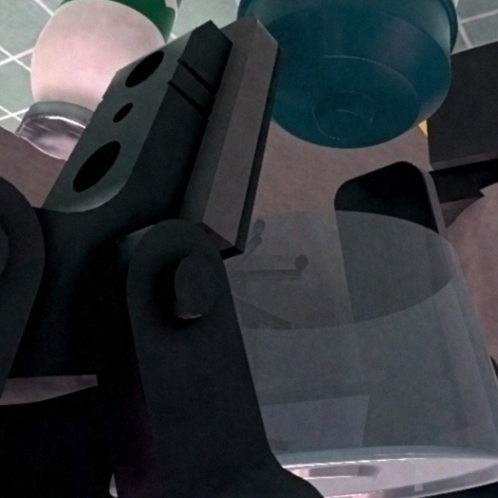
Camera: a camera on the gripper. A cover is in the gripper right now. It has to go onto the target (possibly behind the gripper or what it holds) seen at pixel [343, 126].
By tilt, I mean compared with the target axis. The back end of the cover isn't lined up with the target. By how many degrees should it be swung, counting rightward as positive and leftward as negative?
-5°
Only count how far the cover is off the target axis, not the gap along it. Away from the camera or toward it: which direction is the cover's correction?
Toward the camera.
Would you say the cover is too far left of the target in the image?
Yes
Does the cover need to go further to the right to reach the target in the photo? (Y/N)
Y
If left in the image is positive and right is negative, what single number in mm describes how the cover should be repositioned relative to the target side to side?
-4.3 mm
